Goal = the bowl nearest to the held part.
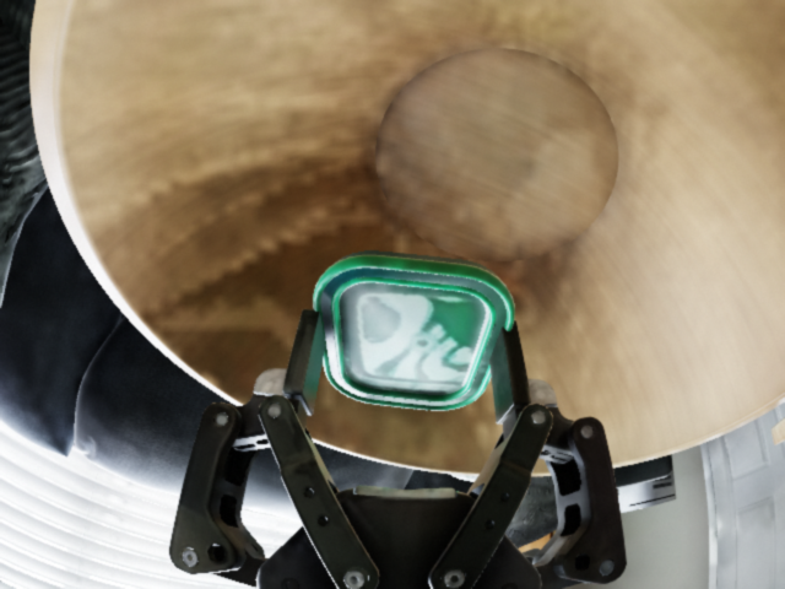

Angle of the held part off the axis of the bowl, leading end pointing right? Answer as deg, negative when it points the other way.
-1

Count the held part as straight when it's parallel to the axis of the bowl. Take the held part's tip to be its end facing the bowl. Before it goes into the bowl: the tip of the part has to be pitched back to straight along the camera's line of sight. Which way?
Toward the lens

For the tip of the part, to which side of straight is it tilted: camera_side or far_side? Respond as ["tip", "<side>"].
["tip", "far_side"]

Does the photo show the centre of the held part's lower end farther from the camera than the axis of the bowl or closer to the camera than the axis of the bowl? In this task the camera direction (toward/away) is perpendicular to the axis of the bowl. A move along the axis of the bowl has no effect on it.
farther

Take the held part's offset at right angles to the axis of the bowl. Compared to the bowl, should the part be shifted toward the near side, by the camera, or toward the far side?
Toward the near side, 24.5 mm.

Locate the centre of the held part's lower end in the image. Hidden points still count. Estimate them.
[410, 338]

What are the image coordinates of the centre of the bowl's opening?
[499, 276]

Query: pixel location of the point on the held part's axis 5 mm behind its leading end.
[409, 346]

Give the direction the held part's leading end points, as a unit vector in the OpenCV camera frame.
[0.11, -0.65, 0.75]

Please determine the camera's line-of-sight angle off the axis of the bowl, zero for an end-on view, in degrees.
49

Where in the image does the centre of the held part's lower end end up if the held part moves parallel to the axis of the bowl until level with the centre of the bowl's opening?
[412, 312]

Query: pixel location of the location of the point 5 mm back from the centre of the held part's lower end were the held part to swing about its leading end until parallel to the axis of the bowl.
[409, 348]
